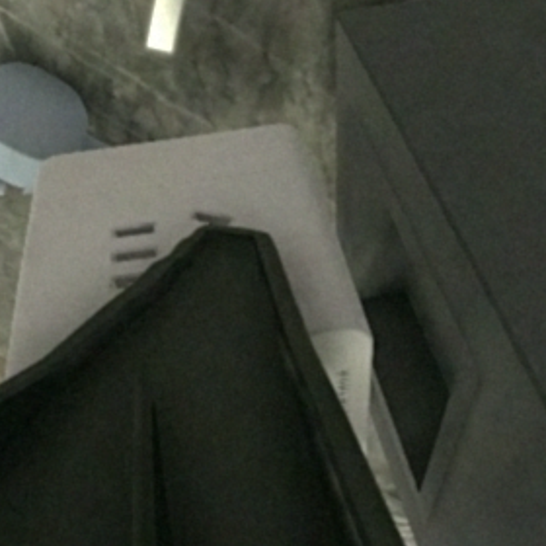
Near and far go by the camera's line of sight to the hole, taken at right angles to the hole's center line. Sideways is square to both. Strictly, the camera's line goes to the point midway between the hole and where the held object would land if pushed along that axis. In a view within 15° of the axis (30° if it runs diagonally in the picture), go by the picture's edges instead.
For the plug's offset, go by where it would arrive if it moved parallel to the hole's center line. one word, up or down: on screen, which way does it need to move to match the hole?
down
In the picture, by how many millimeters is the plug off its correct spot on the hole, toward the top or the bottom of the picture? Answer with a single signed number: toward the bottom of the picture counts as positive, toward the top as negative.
-6.7 mm
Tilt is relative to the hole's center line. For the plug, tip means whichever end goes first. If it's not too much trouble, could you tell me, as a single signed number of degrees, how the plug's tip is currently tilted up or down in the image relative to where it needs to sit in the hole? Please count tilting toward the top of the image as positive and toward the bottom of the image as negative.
-2°
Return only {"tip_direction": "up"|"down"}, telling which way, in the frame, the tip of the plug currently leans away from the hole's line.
{"tip_direction": "down"}
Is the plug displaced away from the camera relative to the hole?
No
